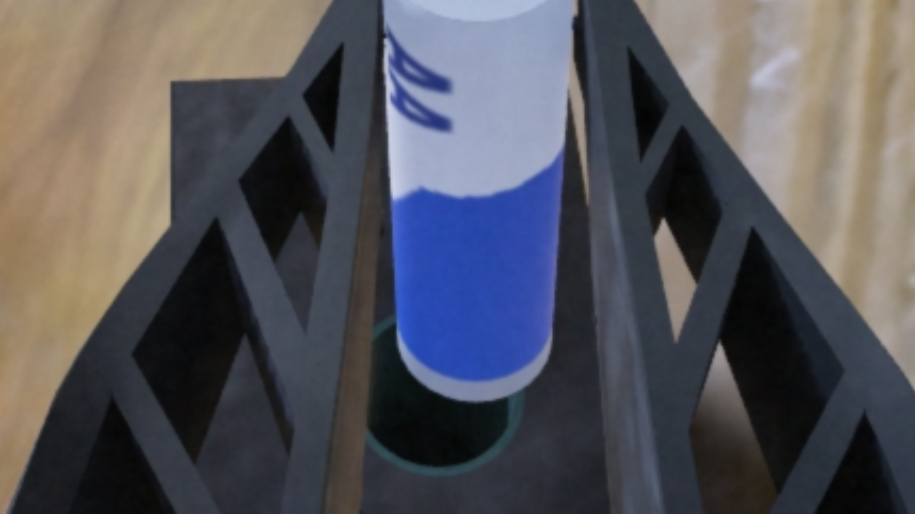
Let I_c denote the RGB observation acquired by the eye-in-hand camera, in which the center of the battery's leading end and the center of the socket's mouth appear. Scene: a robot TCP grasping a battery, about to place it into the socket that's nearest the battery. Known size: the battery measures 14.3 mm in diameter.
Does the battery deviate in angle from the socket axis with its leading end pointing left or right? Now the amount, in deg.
7° right
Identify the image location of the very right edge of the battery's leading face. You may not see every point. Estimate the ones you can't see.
(550, 352)
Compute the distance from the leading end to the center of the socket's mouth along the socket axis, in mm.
12
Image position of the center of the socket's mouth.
(435, 388)
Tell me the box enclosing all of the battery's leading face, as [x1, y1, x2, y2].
[398, 278, 550, 407]
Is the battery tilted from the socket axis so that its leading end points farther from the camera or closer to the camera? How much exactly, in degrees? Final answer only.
9° closer
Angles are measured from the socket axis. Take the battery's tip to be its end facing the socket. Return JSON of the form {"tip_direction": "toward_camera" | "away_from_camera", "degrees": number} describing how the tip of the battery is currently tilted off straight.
{"tip_direction": "toward_camera", "degrees": 9}
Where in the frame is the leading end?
(474, 340)
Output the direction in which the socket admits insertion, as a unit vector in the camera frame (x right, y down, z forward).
[-0.05, 0.58, 0.81]
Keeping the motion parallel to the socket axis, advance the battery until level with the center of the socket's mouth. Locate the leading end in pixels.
(462, 390)
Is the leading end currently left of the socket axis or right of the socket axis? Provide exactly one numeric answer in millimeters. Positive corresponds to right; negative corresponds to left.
3
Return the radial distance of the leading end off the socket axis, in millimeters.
3
